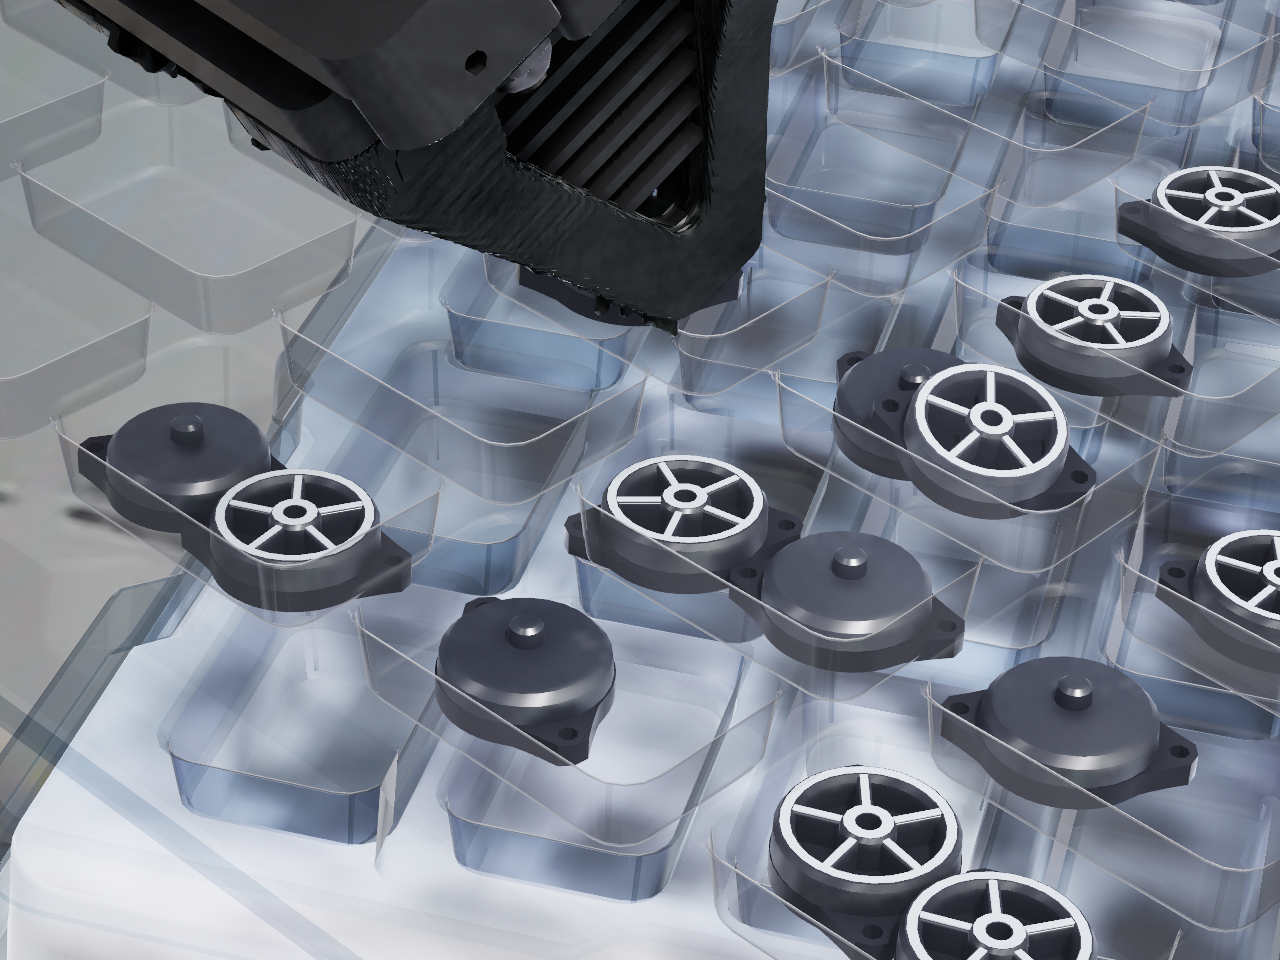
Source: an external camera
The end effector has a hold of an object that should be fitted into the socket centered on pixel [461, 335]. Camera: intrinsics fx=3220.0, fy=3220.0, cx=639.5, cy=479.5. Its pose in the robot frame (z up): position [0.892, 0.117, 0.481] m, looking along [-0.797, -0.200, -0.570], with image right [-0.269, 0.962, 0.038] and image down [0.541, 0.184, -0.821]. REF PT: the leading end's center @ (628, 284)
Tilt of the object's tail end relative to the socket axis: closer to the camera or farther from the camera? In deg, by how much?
1° farther
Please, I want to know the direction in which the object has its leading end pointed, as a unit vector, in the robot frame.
[0.02, -0.03, -1.00]
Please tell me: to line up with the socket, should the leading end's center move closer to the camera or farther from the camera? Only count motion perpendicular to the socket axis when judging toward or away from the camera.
Closer
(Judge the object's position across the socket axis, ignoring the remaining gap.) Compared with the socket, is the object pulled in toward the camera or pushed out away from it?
Pushed out
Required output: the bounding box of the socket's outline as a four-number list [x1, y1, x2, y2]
[257, 229, 668, 451]
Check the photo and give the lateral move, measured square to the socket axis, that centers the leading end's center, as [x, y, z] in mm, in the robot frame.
[12.3, -16.9, 0.0]
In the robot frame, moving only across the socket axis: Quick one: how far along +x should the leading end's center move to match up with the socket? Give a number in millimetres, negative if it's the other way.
+12
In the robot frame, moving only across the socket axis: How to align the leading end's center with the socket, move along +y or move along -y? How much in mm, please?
17 mm -y
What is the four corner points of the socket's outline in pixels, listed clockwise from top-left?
(257, 306), (420, 229), (668, 363), (506, 451)
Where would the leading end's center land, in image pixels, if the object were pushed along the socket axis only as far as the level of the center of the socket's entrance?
(627, 307)
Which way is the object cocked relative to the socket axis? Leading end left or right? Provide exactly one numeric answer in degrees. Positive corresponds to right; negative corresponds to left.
-2
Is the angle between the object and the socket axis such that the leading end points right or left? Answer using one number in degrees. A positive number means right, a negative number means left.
-2
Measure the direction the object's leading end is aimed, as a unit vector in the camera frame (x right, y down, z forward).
[-0.07, 0.83, 0.56]
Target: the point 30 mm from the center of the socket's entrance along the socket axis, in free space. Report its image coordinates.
(463, 109)
